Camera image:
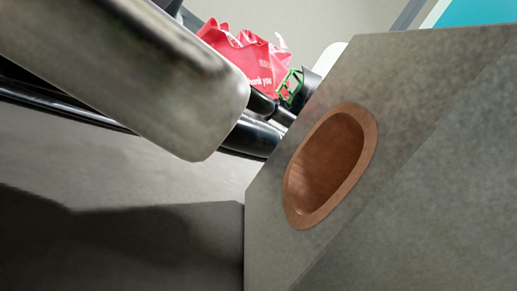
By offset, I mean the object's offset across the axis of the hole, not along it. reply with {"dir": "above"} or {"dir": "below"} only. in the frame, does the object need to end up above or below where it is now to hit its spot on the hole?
{"dir": "above"}
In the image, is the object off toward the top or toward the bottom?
Bottom
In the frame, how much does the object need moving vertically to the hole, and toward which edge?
5.0 mm, toward the top edge
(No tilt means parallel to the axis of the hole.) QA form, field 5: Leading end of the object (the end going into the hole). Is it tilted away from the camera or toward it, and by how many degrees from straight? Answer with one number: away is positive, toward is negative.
5°
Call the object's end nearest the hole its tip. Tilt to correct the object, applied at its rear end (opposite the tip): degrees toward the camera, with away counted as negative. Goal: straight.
-5°
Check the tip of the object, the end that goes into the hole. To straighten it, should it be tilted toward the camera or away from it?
Toward the camera
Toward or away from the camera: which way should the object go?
Toward the camera
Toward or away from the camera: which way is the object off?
Away from the camera
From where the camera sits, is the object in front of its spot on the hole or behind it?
behind
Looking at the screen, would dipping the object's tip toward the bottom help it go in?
No
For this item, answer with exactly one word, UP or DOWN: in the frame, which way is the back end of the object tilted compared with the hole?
UP
